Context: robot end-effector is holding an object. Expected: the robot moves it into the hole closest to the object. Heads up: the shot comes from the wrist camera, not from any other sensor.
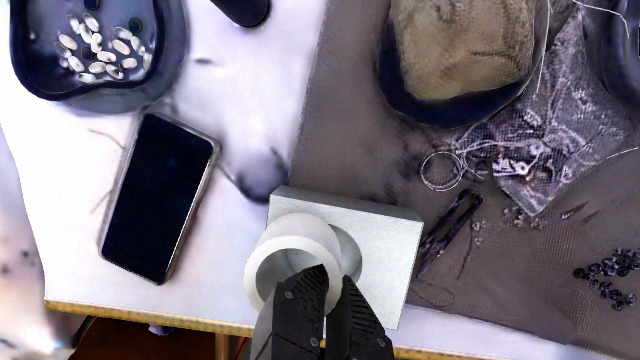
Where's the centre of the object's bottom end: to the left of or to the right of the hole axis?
Left
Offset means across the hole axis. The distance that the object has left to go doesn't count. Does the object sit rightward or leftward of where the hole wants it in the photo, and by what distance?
Leftward, 19 mm
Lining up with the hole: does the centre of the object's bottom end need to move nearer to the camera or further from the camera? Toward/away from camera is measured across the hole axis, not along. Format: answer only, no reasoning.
Further
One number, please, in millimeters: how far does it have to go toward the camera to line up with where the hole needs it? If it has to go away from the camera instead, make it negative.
-7 mm
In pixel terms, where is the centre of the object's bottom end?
(299, 251)
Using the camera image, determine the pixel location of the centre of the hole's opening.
(320, 262)
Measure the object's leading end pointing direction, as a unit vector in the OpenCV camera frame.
[0.04, -0.20, 0.98]
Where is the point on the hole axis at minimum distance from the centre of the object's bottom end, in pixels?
(319, 266)
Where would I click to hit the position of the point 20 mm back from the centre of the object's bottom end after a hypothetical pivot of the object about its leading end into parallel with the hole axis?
(295, 262)
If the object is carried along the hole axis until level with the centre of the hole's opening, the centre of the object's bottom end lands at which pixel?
(301, 247)
